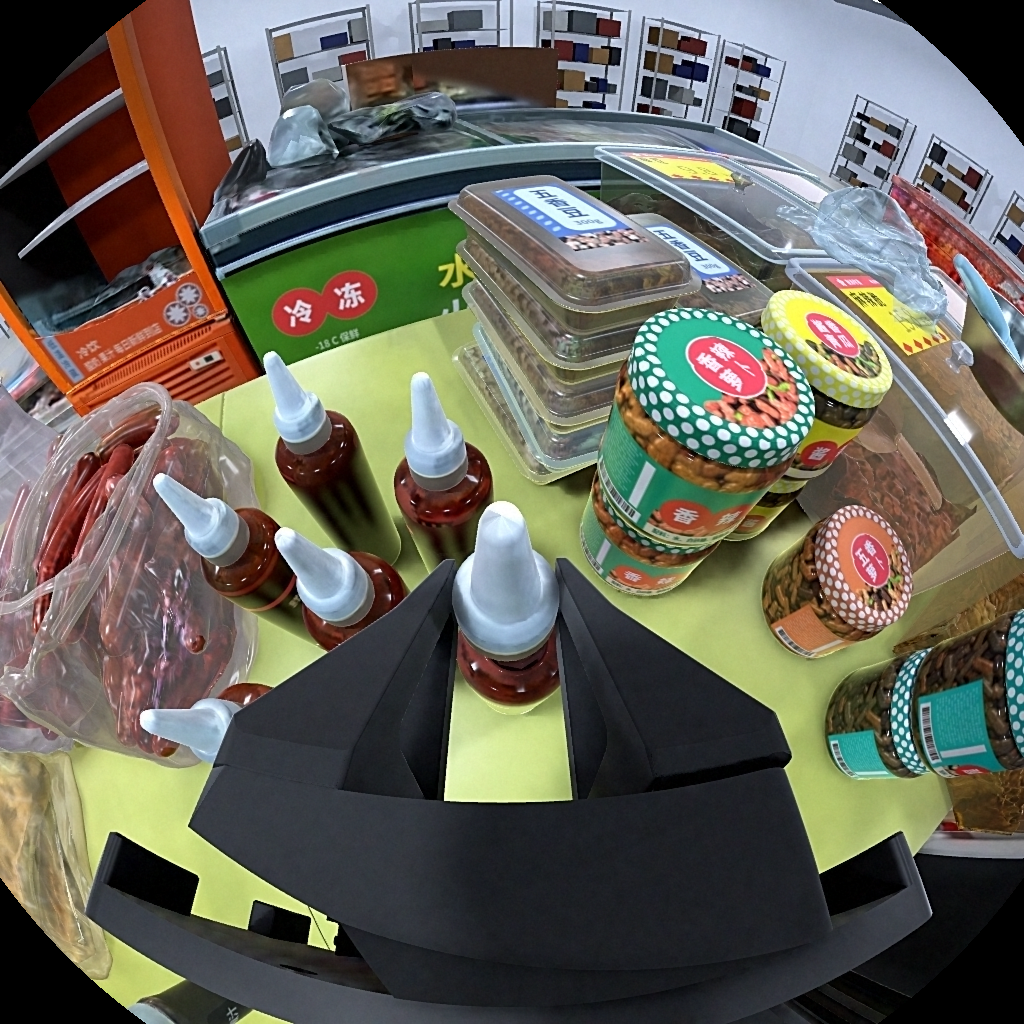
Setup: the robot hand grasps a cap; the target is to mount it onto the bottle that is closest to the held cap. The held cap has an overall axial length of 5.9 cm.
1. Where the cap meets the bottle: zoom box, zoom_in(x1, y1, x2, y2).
zoom_in(400, 480, 640, 720)
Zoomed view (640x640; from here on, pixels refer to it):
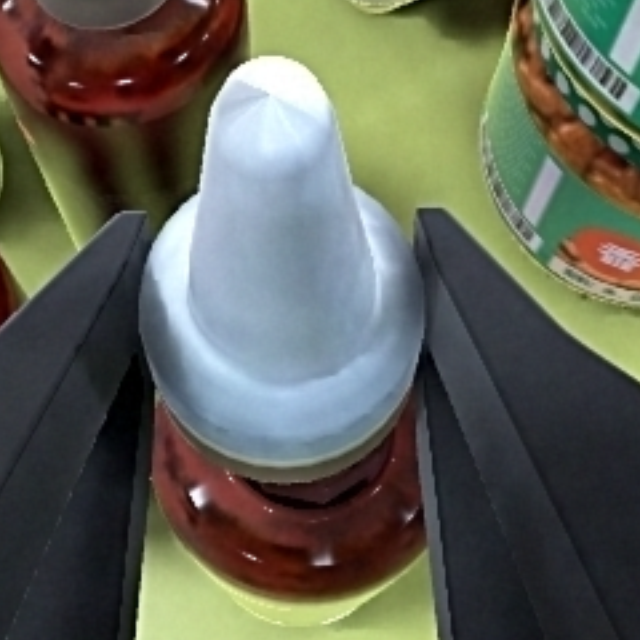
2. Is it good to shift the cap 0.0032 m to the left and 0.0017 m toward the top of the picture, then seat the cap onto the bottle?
Not yet. That move goes the wrong way. Shift the cap 0.0032 m to the right and 0.0017 m toward the top of the picture. Then push it straight on.
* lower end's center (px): [284, 357]
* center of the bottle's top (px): [310, 401]
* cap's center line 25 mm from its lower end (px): [281, 281]
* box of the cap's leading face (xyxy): [156, 238, 413, 484]
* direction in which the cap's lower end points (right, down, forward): [0.00, 0.49, 0.87]
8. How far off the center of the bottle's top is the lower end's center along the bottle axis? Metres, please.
Unclear from nearly end-on: roughly 0.0160 to 0.0320 m. A side view would help.
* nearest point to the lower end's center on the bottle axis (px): [313, 343]
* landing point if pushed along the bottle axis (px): [286, 413]
